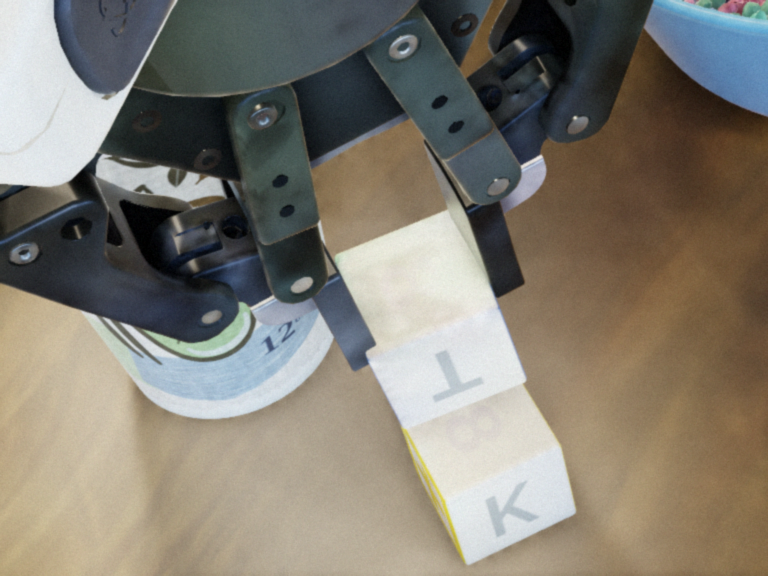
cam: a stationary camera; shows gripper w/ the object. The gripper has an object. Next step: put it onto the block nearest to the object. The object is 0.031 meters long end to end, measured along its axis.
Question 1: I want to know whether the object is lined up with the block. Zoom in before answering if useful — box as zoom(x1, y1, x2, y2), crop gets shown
zoom(250, 166, 660, 576)
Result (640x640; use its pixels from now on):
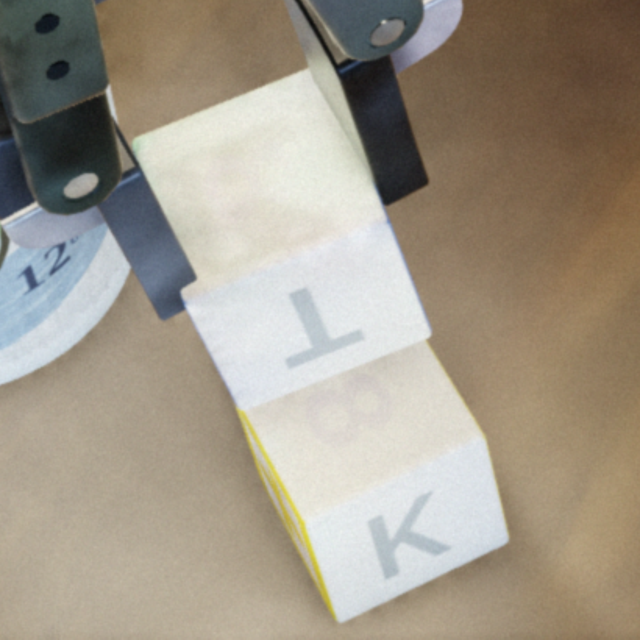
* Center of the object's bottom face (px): (308, 295)
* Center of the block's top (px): (353, 408)
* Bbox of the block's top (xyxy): [224, 297, 488, 525]
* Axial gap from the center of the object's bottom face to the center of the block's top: 15.0 mm
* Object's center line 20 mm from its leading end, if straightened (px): (281, 209)
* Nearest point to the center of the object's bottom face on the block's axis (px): (335, 348)
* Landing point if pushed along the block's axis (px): (326, 355)
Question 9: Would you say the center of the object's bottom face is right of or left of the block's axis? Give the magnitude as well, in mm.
1.6 mm left
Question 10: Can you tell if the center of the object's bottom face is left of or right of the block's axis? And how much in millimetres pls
1.6 mm left
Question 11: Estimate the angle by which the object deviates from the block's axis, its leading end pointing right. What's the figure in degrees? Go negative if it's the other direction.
4.3
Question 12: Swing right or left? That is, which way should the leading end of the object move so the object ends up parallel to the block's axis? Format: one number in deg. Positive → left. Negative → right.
4.3
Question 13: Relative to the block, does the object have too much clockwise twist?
Yes.
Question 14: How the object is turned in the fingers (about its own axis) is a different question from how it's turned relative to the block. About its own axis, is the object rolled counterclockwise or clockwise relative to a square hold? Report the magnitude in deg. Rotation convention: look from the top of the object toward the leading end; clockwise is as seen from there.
7.7° clockwise
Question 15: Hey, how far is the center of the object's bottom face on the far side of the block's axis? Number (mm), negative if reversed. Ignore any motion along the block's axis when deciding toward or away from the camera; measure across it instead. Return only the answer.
10.7
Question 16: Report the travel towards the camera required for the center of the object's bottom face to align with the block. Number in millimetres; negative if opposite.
10.7
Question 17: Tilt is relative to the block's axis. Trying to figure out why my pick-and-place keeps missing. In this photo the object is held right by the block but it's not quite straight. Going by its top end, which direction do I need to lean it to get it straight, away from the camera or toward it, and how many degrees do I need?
Away from the camera, 5.7°
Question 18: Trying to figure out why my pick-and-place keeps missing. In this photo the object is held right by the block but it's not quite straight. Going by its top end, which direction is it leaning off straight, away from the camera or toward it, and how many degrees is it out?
Toward the camera, 5.7°
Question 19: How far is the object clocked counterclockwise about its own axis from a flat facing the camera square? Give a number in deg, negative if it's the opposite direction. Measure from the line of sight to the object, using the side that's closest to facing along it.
-3.8
